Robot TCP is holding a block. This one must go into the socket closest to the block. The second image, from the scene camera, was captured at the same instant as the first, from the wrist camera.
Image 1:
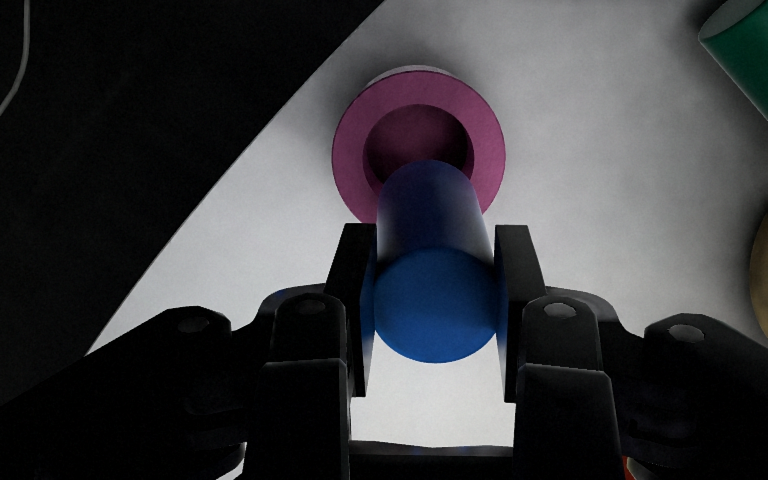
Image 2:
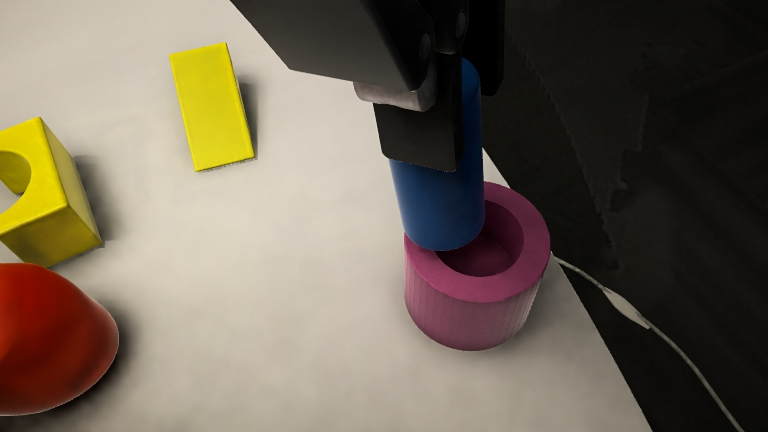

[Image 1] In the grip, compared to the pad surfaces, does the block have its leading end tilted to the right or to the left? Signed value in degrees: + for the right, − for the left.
-2.5

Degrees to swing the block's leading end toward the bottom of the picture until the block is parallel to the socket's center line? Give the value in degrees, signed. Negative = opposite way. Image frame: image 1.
8.1

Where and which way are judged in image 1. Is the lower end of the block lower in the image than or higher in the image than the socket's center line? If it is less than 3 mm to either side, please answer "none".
Lower

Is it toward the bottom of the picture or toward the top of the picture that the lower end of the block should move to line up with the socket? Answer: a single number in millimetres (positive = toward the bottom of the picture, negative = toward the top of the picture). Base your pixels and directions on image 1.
-12

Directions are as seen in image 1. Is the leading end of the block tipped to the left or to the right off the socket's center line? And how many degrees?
Right, 0.3 deg
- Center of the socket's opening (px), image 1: (418, 159)
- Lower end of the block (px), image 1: (427, 205)
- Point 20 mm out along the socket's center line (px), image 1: (419, 172)
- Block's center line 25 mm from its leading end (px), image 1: (429, 240)
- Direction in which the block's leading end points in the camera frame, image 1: [0.03, -0.41, 0.91]
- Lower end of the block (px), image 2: (443, 218)
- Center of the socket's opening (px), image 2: (477, 236)
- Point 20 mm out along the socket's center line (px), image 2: (483, 202)
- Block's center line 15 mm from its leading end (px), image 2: (440, 190)
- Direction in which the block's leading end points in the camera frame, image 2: [0.15, 0.63, 0.77]
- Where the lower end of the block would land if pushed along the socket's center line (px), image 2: (442, 230)
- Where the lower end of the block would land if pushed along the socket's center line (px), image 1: (426, 200)
